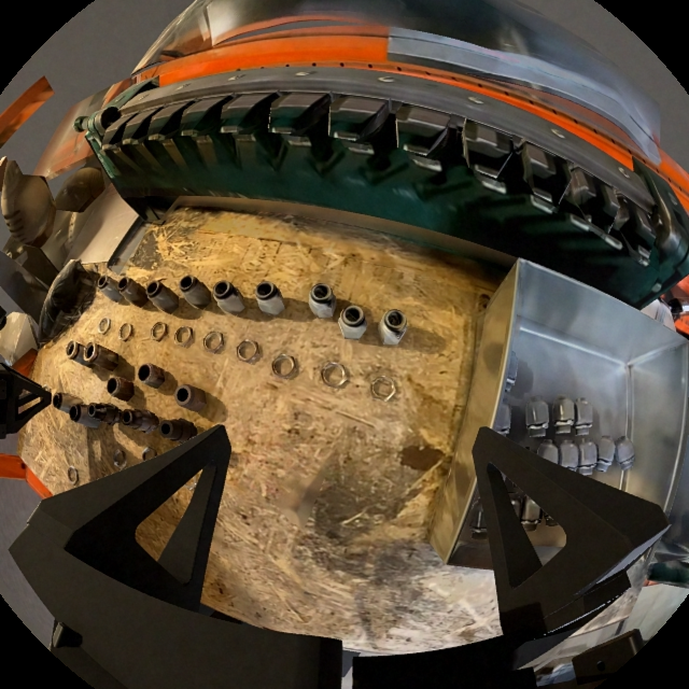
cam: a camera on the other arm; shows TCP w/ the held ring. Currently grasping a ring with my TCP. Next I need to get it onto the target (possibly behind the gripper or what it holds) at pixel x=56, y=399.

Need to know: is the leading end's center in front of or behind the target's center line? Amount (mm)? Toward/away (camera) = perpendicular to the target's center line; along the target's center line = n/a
Can't tell exactly from this view: probably between 5.0 mm in front and 8.0 mm behind. I'd look again from closer, or from another side.

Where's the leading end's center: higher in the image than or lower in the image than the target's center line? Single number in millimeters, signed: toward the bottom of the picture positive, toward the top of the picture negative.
-1.9
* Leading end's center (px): (46, 395)
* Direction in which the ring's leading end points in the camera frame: [-0.01, 0.33, 0.95]
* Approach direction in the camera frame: [0.02, 0.33, 0.94]
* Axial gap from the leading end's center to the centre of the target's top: 18.7 mm
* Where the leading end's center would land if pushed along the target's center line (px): (56, 398)
